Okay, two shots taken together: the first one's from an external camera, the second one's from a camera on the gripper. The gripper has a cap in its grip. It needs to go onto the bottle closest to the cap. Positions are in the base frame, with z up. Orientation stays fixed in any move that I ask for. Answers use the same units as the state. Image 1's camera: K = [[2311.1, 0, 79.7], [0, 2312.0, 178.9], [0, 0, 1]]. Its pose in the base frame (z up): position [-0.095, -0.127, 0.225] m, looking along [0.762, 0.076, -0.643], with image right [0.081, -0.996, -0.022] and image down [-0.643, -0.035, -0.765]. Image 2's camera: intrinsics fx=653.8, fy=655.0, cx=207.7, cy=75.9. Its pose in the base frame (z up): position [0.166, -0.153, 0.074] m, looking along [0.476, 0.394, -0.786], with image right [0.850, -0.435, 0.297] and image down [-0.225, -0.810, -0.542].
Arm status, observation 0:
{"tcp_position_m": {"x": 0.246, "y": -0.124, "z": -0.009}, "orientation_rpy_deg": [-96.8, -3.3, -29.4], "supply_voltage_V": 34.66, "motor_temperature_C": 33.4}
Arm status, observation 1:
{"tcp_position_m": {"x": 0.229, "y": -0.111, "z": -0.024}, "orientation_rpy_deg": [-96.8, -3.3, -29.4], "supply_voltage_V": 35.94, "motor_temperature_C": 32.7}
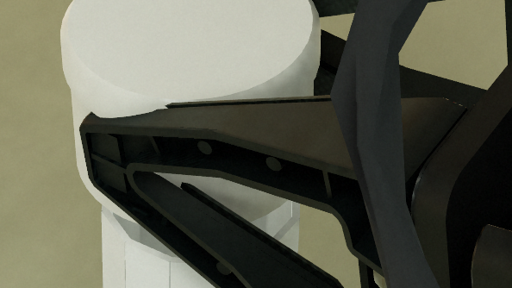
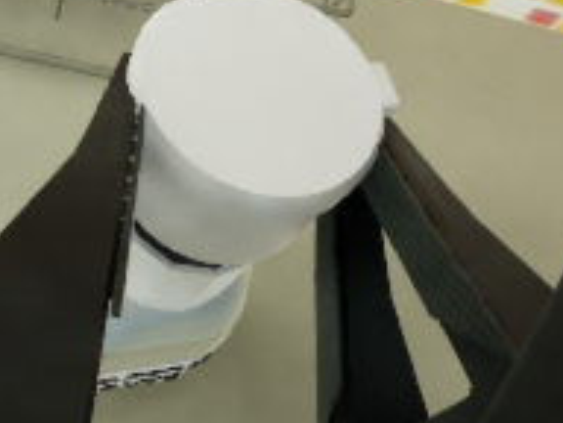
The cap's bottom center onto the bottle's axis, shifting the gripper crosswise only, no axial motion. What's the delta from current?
{"x": -0.002, "y": -0.001, "z": 0.000}
